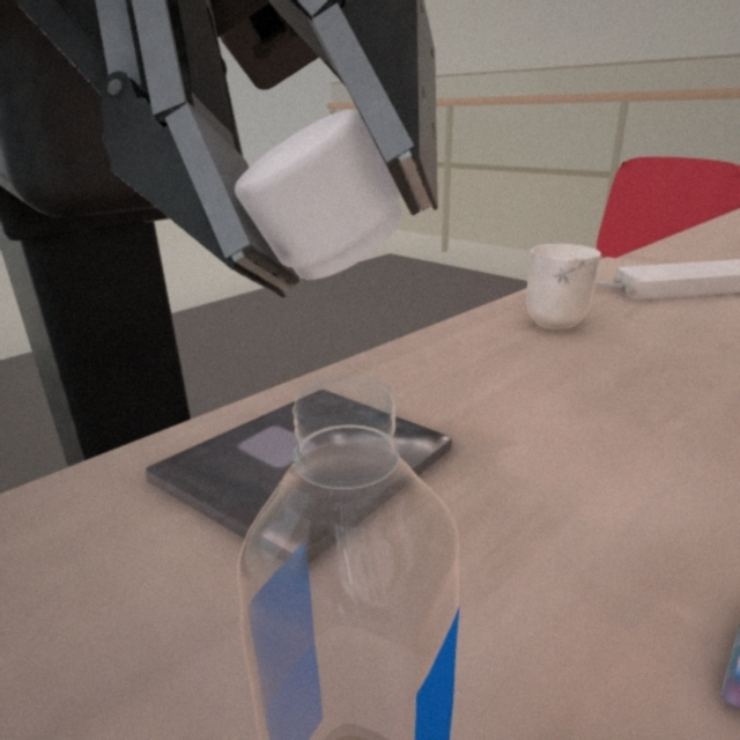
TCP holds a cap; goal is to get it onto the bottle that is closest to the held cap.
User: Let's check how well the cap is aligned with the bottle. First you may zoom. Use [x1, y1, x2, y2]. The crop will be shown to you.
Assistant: [60, 50, 510, 500]
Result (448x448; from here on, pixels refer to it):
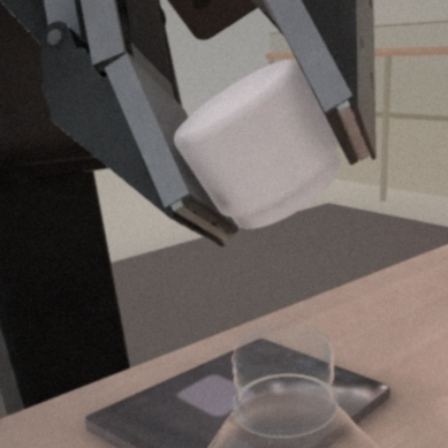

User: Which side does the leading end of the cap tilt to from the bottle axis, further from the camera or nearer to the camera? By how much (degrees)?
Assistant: 9° further

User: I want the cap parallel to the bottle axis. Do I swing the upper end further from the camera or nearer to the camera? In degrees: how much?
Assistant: 9° further

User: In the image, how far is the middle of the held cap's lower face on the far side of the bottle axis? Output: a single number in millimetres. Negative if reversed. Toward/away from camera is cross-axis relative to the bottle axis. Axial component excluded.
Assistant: +4.6

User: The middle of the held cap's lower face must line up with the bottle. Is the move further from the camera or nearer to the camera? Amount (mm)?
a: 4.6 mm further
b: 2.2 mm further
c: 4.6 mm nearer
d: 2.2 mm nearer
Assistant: c

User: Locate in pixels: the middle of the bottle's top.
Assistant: (282, 351)

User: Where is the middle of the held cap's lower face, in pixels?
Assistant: (287, 191)

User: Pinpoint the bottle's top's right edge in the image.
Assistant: (333, 349)

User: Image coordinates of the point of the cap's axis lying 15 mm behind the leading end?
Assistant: (254, 136)

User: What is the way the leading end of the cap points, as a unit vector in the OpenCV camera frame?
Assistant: [0.48, 0.71, 0.52]

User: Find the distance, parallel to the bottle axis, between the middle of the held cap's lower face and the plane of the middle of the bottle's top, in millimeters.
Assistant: 40.9 mm

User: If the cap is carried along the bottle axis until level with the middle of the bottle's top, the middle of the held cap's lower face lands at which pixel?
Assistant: (293, 342)

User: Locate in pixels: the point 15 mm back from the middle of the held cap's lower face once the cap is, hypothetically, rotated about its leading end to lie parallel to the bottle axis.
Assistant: (285, 125)
